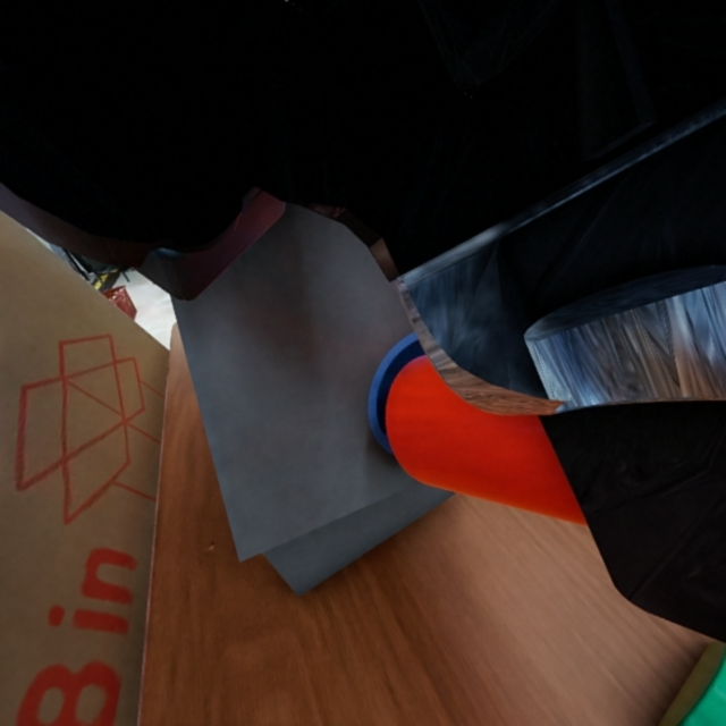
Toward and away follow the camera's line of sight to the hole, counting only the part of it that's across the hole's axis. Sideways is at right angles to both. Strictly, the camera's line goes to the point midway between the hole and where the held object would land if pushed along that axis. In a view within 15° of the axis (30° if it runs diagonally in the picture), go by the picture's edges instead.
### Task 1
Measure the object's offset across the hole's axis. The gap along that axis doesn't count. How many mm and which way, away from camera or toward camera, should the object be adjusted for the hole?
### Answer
1.4 mm away from the camera.
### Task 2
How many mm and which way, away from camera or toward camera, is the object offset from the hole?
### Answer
1.4 mm toward the camera.
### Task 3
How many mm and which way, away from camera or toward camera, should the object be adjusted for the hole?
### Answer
1.4 mm away from the camera.
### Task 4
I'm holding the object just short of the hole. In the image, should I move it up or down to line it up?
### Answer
up
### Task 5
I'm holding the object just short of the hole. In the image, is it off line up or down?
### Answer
down
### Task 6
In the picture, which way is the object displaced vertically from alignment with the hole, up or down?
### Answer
Down
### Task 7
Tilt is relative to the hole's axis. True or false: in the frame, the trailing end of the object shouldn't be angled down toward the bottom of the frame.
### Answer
False
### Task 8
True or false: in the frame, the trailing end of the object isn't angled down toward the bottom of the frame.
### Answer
True
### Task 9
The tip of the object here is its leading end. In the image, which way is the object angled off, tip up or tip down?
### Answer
Tip down
